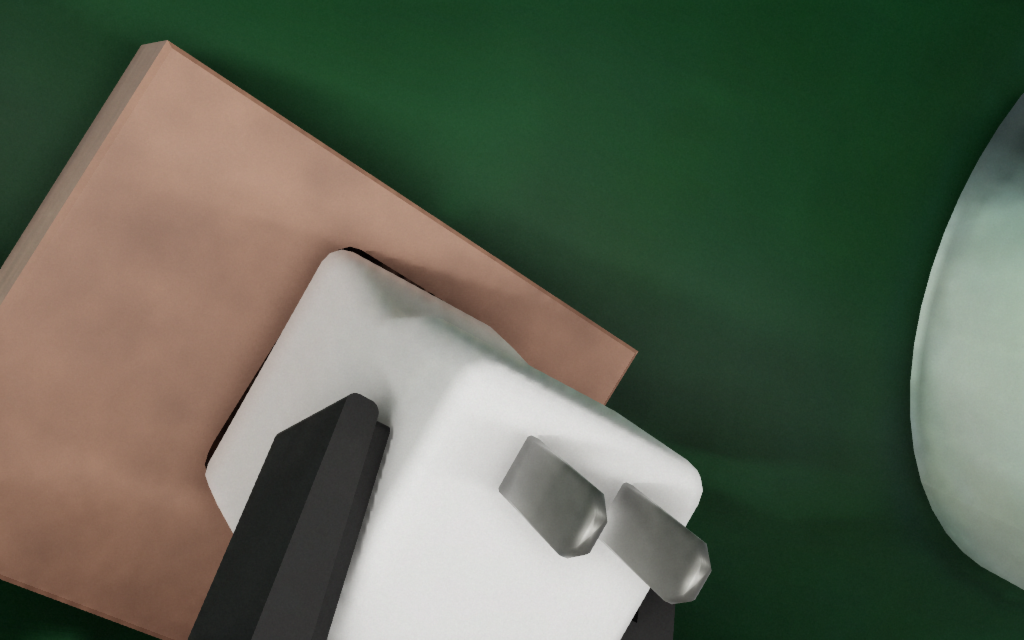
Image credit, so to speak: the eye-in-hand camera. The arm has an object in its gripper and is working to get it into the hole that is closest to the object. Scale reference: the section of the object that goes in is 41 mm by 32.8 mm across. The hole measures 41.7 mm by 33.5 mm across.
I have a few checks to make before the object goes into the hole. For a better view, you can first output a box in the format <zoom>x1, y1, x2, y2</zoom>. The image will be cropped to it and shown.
<zoom>0, 50, 590, 640</zoom>
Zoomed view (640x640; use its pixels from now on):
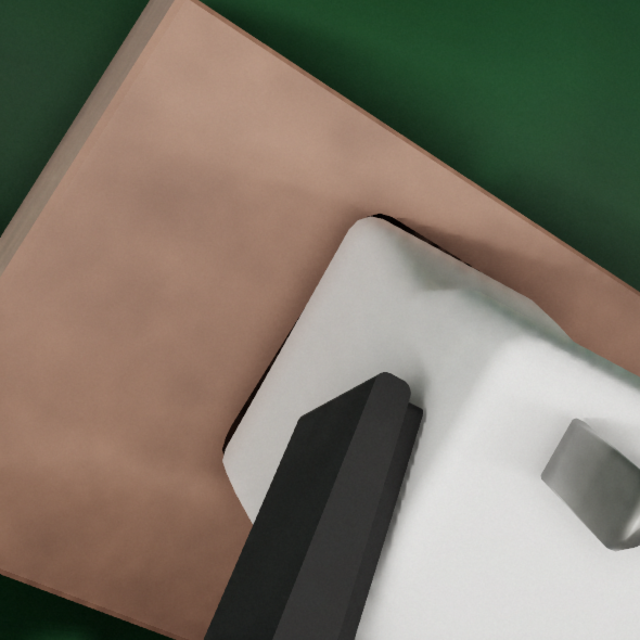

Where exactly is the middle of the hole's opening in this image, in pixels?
(389, 383)

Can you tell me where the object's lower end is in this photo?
(385, 382)

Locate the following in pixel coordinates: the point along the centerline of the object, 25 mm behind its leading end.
(434, 445)

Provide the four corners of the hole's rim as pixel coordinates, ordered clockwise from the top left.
(369, 203), (551, 315), (407, 548), (210, 458)

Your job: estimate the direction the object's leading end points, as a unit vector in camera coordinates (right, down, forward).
[-0.38, -0.24, 0.90]

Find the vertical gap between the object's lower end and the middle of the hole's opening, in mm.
3 mm

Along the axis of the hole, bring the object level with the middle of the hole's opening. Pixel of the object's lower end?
(380, 377)

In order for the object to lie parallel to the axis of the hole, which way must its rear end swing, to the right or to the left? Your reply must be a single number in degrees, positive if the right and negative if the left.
1

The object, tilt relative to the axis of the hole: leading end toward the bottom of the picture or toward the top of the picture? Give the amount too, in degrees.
Up, 1°

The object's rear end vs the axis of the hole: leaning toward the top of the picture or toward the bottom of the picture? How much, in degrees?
Down, 1°

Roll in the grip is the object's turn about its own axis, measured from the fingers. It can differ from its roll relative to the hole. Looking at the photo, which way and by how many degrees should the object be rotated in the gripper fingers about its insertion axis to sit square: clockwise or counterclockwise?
clockwise, 2°

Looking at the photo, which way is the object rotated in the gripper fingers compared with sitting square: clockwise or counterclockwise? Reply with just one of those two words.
counterclockwise

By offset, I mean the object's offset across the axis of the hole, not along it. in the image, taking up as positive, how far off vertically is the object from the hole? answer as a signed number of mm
+1 mm

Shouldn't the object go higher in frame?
No

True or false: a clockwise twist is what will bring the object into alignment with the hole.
True

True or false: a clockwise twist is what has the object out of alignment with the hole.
False

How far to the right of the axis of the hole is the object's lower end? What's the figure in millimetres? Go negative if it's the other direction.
-1

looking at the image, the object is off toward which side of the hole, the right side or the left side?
the left side

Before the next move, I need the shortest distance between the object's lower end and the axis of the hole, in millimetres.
2 mm
